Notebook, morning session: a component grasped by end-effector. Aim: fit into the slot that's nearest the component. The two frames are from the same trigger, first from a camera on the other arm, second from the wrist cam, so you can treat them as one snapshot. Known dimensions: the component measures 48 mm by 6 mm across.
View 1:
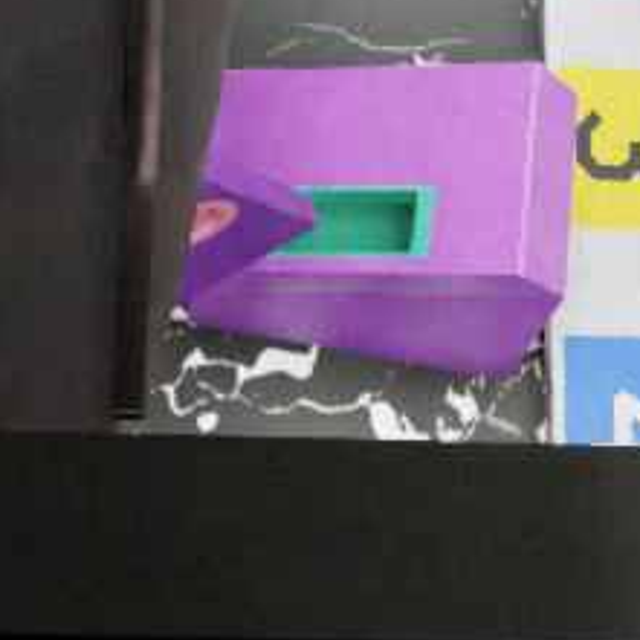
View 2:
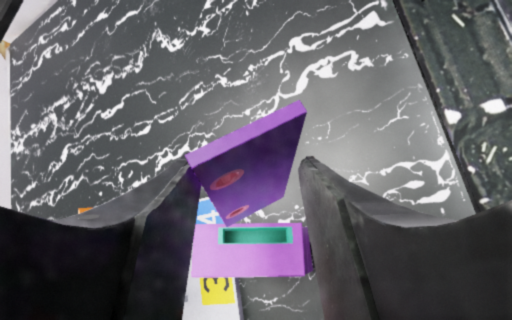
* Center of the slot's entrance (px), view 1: (296,221)
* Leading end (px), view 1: (203,274)
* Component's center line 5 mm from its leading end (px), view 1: (189,270)
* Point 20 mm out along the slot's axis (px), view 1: (252,203)
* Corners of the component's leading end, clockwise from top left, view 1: (86,322), (311,195), (320,225), (92,354)
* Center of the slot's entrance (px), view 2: (255,235)
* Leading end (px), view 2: (253,208)
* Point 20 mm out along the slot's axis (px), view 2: (255,231)
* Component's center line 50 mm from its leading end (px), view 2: (252,190)
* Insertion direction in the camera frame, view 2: [0.01, 0.35, 0.94]
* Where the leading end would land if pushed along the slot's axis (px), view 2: (254,217)
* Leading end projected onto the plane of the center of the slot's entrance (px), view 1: (286,299)
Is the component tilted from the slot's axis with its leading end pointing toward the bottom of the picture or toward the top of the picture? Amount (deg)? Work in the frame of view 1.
0 degrees
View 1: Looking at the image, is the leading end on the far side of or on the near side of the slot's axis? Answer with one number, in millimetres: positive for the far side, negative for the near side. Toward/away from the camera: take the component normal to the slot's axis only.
-5
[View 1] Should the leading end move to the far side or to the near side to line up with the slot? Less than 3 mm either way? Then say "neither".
Far side
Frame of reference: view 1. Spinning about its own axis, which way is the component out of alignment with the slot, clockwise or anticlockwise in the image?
It's out anticlockwise.
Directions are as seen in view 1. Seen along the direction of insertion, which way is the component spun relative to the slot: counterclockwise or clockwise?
It's spun counterclockwise.
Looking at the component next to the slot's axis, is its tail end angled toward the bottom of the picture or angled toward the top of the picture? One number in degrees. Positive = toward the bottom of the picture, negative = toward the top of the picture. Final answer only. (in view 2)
0
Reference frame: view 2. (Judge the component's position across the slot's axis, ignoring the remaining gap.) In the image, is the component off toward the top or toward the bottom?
Top
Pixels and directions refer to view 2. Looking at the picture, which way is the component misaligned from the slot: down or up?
Up
